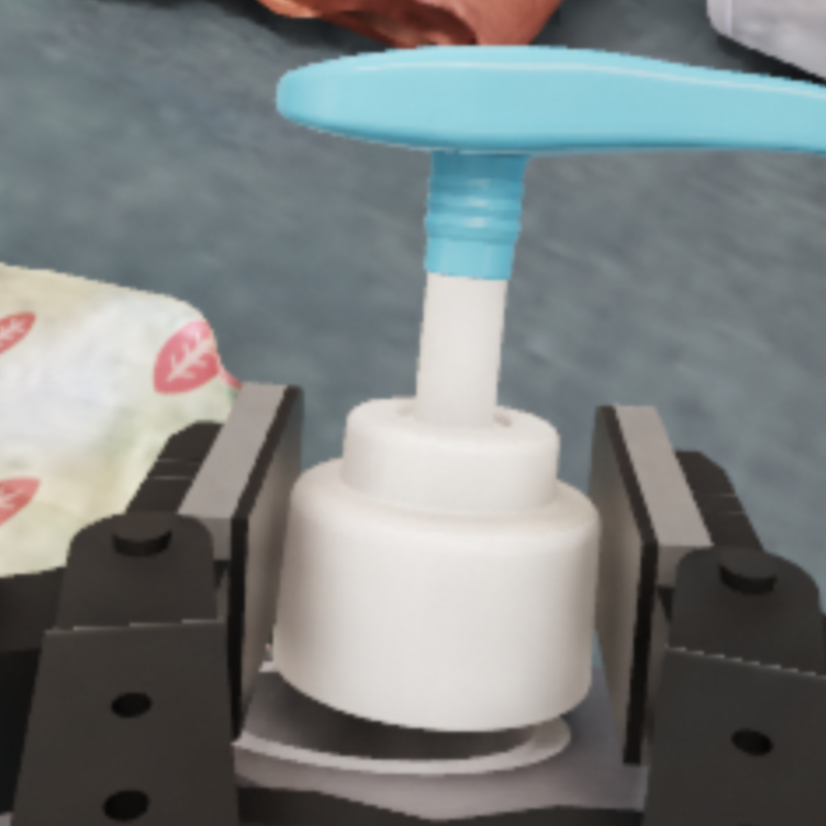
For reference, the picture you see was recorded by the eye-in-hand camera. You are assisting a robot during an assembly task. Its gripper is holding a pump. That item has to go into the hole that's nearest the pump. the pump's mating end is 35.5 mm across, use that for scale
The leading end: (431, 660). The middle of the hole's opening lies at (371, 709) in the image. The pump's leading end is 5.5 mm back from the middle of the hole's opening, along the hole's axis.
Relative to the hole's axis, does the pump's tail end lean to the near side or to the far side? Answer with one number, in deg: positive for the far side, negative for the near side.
-9
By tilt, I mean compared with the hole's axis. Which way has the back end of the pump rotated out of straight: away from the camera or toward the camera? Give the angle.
Toward the camera, 9°
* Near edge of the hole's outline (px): (362, 758)
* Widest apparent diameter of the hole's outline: 331 px
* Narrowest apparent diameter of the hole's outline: 88 px
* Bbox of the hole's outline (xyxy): [206, 668, 535, 761]
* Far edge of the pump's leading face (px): (433, 606)
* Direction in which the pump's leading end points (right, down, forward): [-0.10, 0.99, -0.08]
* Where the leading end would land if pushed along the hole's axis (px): (426, 713)
